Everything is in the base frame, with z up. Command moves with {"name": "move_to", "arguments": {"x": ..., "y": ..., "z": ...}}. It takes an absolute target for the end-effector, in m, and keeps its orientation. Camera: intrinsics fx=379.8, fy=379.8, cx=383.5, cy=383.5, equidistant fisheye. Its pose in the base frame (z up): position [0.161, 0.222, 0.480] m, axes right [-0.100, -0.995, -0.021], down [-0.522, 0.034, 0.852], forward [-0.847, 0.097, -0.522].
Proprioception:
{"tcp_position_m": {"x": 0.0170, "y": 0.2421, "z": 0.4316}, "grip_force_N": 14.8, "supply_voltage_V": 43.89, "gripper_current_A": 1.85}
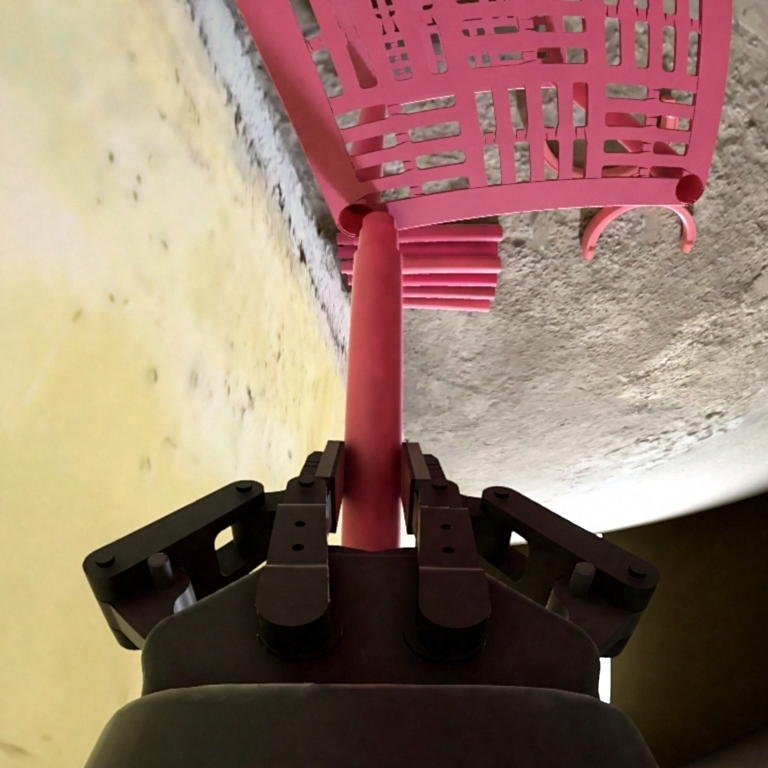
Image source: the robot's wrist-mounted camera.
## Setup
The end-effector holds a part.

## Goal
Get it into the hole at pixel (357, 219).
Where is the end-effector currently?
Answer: {"x": 0.0170, "y": 0.2421, "z": 0.4316}
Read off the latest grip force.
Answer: 14.8 N
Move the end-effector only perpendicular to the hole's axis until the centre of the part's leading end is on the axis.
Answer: {"name": "move_to", "arguments": {"x": 0.0182, "y": 0.2540, "z": 0.4316}}
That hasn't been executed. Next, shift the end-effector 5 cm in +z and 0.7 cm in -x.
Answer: {"name": "move_to", "arguments": {"x": 0.0100, "y": 0.2421, "z": 0.4816}}
